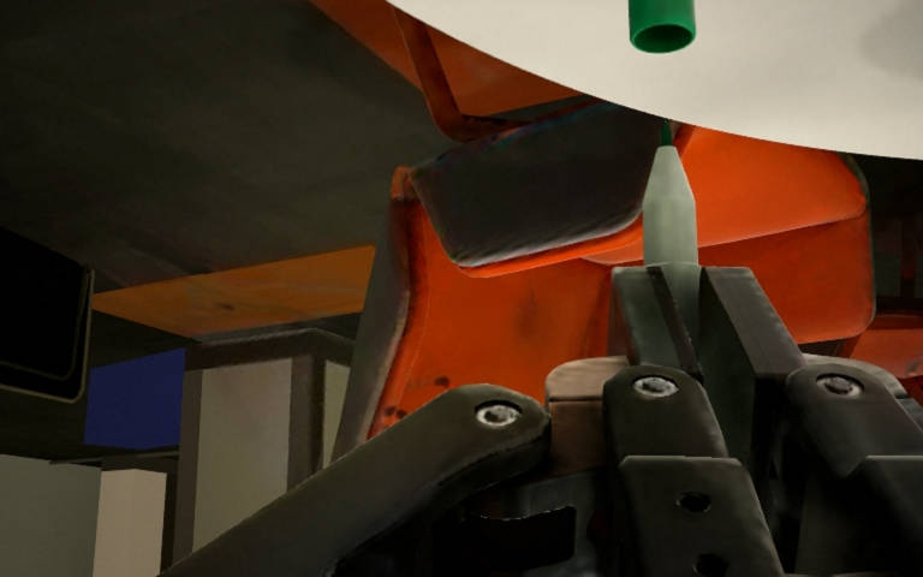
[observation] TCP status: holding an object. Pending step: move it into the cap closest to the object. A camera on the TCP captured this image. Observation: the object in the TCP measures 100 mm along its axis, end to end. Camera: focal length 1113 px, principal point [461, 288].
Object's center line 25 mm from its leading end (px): [671, 270]
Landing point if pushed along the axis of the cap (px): [661, 44]
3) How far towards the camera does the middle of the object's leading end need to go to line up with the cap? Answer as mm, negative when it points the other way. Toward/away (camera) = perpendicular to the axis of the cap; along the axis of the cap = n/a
2
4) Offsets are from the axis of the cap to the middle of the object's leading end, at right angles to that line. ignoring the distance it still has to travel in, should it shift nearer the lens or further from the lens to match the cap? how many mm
nearer the lens, 2 mm
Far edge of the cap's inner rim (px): [663, 52]
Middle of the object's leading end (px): [665, 118]
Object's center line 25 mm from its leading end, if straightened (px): [672, 266]
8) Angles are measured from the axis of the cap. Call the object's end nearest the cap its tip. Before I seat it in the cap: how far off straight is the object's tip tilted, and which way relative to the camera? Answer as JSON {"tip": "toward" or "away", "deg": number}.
{"tip": "toward", "deg": 5}
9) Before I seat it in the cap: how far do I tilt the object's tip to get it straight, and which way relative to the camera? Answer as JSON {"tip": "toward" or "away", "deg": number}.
{"tip": "away", "deg": 5}
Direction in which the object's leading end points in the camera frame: [0.00, -0.98, 0.18]
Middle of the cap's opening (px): [662, 38]
